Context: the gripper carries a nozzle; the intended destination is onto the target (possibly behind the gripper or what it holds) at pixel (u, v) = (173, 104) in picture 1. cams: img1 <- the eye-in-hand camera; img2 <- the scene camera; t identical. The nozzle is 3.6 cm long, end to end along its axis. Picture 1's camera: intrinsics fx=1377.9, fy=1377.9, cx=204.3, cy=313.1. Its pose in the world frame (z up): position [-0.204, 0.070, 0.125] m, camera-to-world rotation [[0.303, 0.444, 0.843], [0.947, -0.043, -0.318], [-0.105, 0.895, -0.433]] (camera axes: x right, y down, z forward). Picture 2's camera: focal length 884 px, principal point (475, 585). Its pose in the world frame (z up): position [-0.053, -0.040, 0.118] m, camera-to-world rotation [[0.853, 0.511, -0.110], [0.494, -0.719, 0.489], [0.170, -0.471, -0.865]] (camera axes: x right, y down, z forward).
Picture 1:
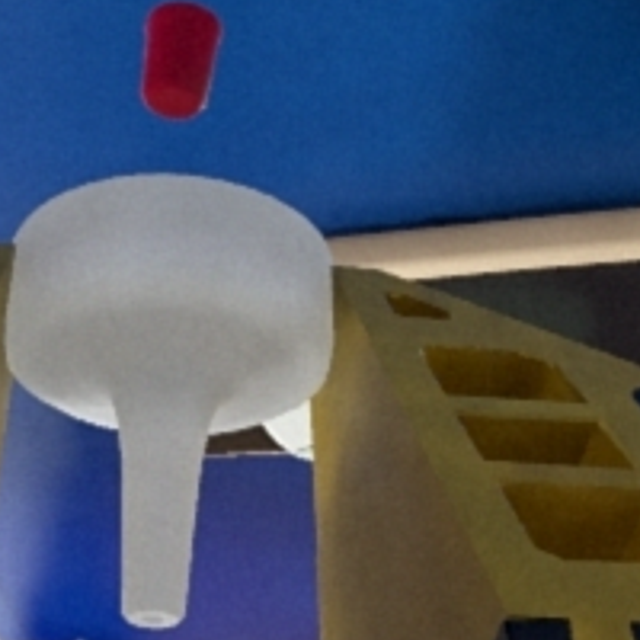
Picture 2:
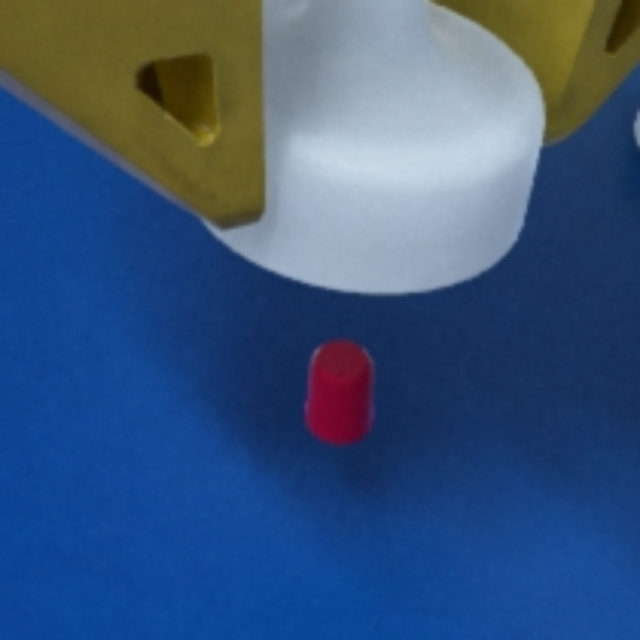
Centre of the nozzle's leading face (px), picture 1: (172, 268)
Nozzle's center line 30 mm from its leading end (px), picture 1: (156, 554)
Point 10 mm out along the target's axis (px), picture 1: (162, 183)
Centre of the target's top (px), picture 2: (342, 359)
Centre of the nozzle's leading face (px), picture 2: (359, 186)
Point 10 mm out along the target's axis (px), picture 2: (346, 293)
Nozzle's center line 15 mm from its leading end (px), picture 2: (369, 17)
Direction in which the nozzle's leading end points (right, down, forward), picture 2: [-0.17, 0.56, 0.81]
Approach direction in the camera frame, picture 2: [-0.17, 0.47, 0.87]
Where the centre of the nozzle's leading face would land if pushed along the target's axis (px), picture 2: (348, 341)
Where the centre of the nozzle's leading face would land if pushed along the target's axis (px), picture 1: (194, 96)
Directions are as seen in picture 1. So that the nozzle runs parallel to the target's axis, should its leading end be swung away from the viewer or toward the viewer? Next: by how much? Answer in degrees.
Toward, 5 degrees
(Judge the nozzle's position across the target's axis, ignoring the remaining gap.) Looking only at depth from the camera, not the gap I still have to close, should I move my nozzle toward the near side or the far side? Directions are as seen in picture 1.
Toward the far side.
